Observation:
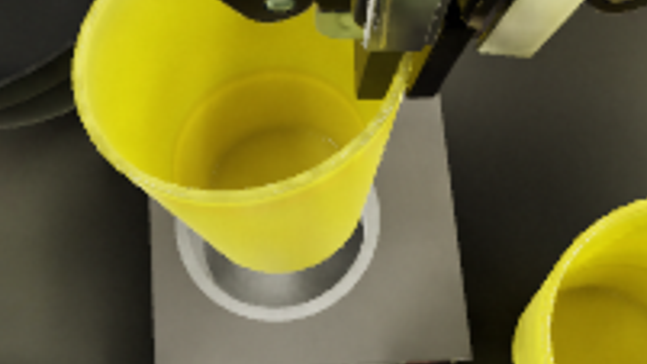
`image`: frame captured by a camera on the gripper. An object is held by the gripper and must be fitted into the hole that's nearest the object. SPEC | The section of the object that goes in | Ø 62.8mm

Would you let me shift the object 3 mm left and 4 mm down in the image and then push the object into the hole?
No. Tilt the object's upper end 10° down in the image, pivoting on its lower end. Then make that move, and slide it straight in.
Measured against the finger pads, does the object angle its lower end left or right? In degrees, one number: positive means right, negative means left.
8
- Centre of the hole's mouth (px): (275, 218)
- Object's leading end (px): (280, 196)
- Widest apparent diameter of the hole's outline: 180 px
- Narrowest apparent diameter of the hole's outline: 173 px
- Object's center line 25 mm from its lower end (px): (270, 162)
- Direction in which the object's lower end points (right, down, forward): [0.18, 0.35, 0.92]
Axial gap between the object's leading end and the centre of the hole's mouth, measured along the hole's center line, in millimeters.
Can't tell exactly from nearly end-on: about 9 to 35 mm. A side view would help.
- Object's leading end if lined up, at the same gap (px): (271, 208)
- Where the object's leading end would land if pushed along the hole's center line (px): (284, 207)
